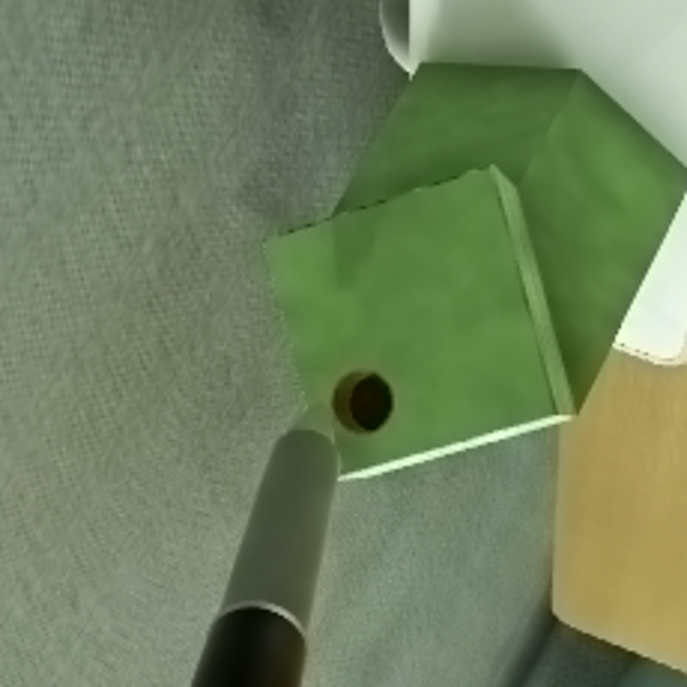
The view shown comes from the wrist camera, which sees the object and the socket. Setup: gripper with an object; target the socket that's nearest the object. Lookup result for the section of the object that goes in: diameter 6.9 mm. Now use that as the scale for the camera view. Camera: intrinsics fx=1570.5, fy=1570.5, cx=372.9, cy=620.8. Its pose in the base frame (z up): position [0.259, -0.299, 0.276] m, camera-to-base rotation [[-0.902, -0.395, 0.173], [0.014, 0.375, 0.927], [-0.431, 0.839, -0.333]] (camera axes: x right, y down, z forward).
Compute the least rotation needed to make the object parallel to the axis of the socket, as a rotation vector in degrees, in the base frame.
[21, 9, 14]

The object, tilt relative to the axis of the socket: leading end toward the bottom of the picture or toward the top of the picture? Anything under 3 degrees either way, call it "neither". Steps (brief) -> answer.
Leading end at [319, 406]
50 mm back along its center line: [277, 569]
If it were straight, that would be at [211, 398]
The difference has a component of 172.1 px toward the bottom of the picture
At about 7.96 px/mm, that's 172.1 / 7.96 = 21.6 mm
Its tail end leans asin(21.6 / 50) = 26° that way, so its leading end points toward the top of the picture
Answer: up

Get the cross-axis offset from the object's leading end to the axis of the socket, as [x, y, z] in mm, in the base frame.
[-2.0, -1.0, -1.7]

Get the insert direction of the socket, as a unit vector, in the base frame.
[0.00, 0.86, -0.52]

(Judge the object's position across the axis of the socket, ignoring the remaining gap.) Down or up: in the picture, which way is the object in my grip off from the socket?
down

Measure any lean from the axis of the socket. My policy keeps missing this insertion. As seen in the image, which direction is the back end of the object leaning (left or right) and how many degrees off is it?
Right, 8 degrees

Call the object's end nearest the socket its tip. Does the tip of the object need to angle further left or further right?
Further right
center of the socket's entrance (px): [362, 402]
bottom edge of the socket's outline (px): [362, 432]
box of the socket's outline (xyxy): [332, 371, 391, 432]
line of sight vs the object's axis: 25 degrees
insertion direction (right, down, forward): [0.23, -0.11, 0.97]
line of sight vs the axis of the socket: 14 degrees
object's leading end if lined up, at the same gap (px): [335, 399]
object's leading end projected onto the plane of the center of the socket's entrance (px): [346, 408]
